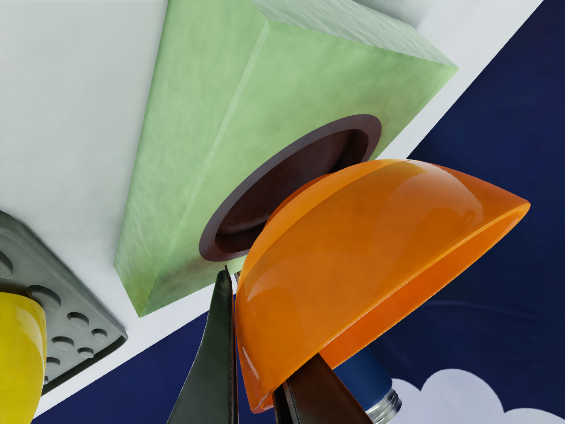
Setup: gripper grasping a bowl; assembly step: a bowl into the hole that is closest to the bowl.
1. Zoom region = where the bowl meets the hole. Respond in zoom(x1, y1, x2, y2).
zoom(120, 60, 420, 360)
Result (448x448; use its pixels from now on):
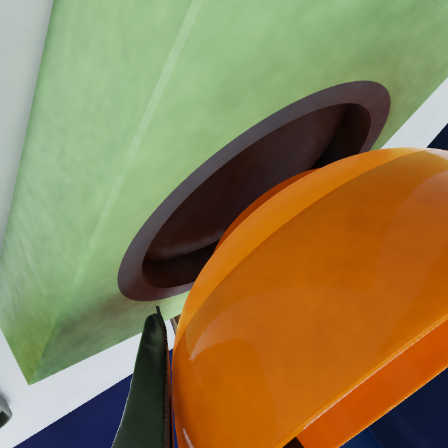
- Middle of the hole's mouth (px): [261, 206]
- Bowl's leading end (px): [283, 232]
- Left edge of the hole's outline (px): [156, 287]
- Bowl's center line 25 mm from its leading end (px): [333, 295]
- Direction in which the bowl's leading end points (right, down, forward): [-0.52, -0.70, 0.49]
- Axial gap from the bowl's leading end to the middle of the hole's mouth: 9.8 mm
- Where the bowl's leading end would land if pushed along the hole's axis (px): [265, 208]
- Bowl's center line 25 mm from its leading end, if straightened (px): [334, 298]
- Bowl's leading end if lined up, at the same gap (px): [280, 231]
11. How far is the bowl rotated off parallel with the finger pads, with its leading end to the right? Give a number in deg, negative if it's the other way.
-21
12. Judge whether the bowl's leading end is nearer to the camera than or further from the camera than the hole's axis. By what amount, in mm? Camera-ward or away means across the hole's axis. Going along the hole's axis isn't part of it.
4.1 mm further
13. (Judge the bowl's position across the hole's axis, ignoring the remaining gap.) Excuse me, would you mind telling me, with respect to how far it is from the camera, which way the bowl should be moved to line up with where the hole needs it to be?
Nearer the camera
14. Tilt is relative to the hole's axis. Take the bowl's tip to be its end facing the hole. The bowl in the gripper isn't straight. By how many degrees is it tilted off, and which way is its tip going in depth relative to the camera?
12°, tip away from the camera
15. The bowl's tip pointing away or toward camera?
away
